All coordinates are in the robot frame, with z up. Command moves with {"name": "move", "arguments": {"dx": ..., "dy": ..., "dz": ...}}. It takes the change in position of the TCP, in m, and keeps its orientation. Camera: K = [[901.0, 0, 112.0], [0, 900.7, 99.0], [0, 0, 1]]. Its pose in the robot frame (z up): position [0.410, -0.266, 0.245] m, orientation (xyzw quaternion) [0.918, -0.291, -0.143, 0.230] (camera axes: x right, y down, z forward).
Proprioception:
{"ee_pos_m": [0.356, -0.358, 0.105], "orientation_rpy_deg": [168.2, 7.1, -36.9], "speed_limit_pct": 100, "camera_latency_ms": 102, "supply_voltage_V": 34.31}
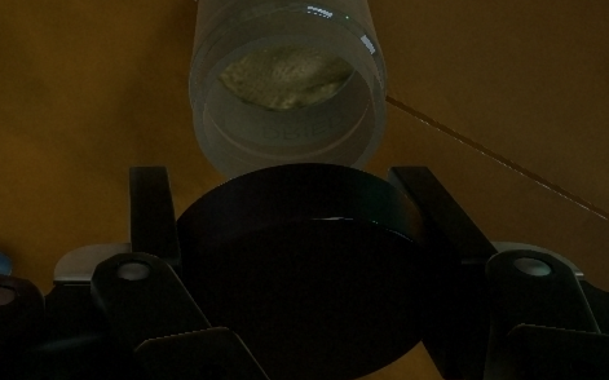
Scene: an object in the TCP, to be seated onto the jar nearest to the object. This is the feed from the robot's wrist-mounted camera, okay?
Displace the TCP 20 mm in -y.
{"name": "move", "arguments": {"dx": 0.000, "dy": -0.020, "dz": 0.000}}
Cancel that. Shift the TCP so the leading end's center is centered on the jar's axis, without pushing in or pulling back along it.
{"name": "move", "arguments": {"dx": 0.003, "dy": 0.004, "dz": 0.000}}
